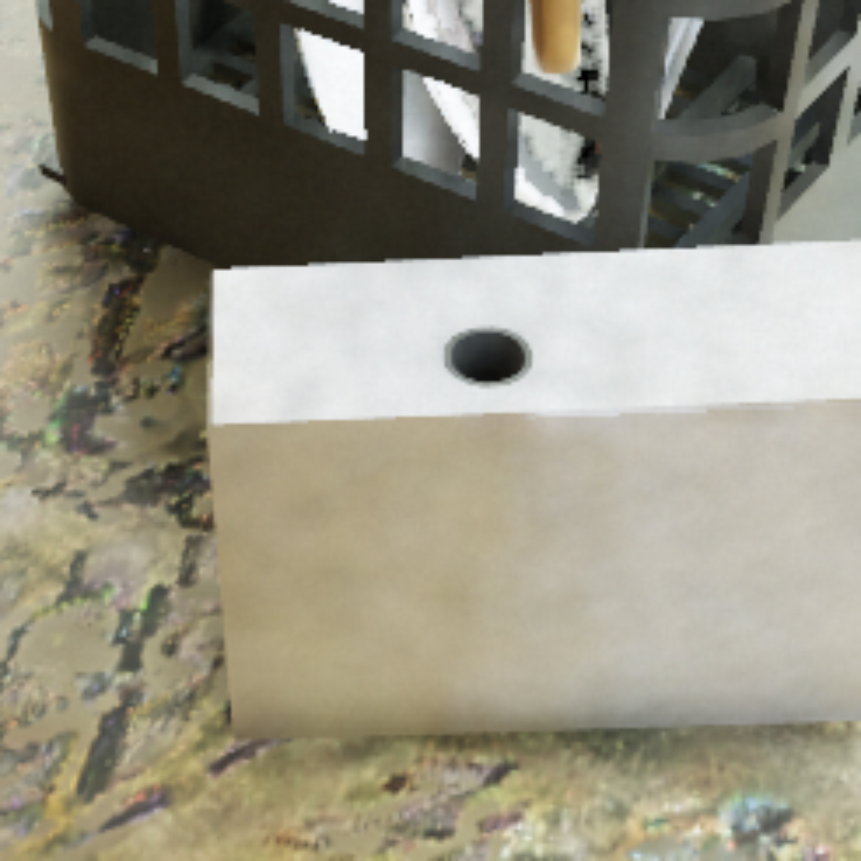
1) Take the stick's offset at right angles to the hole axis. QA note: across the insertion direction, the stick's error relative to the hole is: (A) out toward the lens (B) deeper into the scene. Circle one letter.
A
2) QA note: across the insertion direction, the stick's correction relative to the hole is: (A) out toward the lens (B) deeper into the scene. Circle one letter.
B
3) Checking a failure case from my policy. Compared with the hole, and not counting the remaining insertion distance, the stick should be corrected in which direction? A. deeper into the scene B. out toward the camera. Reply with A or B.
A
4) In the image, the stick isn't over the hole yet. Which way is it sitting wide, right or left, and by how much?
Right, 4 mm
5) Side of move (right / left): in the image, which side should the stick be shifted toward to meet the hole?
Left
